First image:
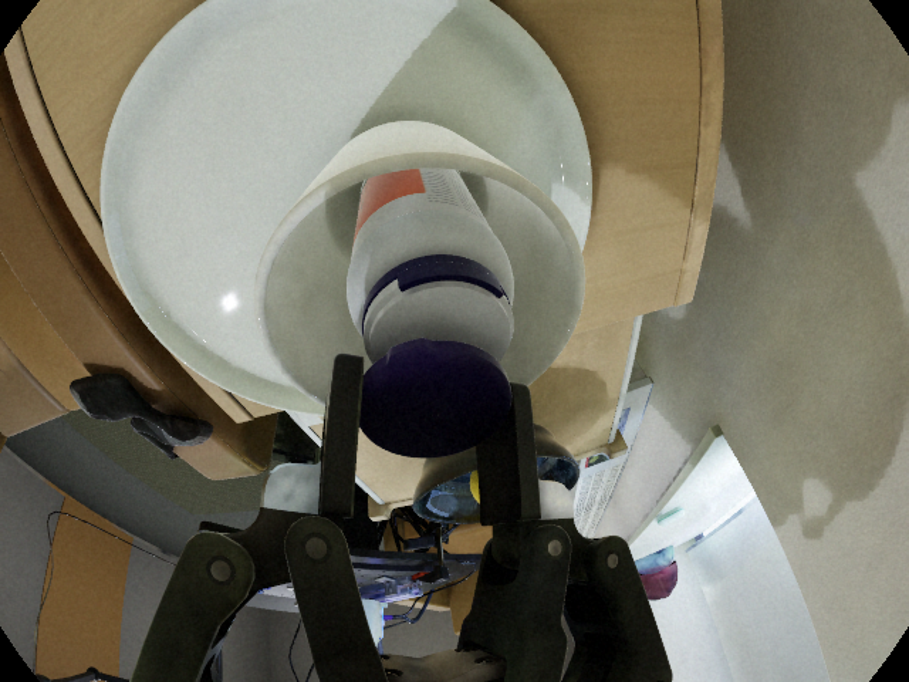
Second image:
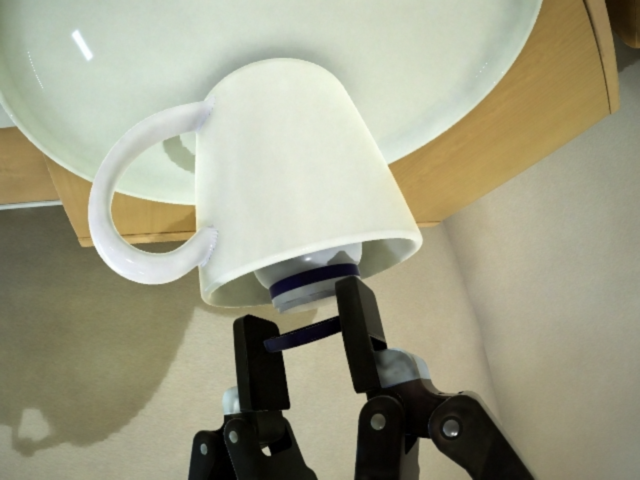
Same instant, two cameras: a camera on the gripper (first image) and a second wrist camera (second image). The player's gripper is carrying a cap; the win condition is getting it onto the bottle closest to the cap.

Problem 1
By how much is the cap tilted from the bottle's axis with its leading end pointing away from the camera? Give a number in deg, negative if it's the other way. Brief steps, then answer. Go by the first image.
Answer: If it were straight, the cap would be seen about 52° from end-on
It's seen about 47° from end-on
Its rear end leans 52 - 47 = 5° towards the camera, so its leading end points away from the camera
Answer: 5

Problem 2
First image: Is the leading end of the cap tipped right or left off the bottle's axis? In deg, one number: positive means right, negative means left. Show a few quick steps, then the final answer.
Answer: Leading end at (432, 399)
10 mm back along its center line: (437, 430)
If it were straight, that would be at (437, 432)
The difference has a component of 0.4 px right
At about 4.34 px/mm, that's 0.4 / 4.34 = 0.1 mm
Its rear end leans asin(0.1 / 10) = 1° that way, so its leading end points left
Answer: -1

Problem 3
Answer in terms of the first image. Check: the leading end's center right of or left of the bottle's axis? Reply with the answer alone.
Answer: left

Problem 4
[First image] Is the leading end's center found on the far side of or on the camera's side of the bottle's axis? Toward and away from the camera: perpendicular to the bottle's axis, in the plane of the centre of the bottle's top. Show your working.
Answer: The first image: leading end at (432, 399), bottle at (441, 346)
The second image: leading end at (313, 324), bottle at (320, 304)
Let g be the gap along the axis, d the offset away from the first image's camera, and s the offset to the right in the first image
s ≈ -4.5 mm
In the first image it looks 12.5 mm out along the axis: 0.7 g + 0.72 d + 0.03 s = 12.5
In the second image it looks 7.0 mm out along the axis: 1.0 g - 0.06 d + 0.07 s = 7.0
Solving: g = 7.9 mm, d = 9.9 mm
Answer: far side

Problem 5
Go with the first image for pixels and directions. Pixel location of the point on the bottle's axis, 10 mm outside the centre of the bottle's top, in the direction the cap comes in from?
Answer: (447, 376)

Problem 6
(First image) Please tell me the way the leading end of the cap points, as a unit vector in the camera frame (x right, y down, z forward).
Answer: [-0.16, -0.61, 0.78]

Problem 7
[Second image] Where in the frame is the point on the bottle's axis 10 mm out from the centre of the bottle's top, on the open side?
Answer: (326, 327)

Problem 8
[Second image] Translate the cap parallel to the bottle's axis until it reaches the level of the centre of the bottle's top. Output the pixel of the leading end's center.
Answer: (307, 305)

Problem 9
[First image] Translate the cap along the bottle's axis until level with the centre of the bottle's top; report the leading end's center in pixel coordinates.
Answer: (428, 375)

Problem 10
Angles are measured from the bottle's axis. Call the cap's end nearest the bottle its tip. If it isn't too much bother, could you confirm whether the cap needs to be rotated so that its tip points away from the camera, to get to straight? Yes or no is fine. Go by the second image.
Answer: Yes

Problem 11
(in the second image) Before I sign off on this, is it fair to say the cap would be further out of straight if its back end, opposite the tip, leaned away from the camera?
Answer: Yes

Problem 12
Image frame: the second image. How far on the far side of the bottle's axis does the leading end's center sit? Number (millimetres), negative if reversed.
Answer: -9.7
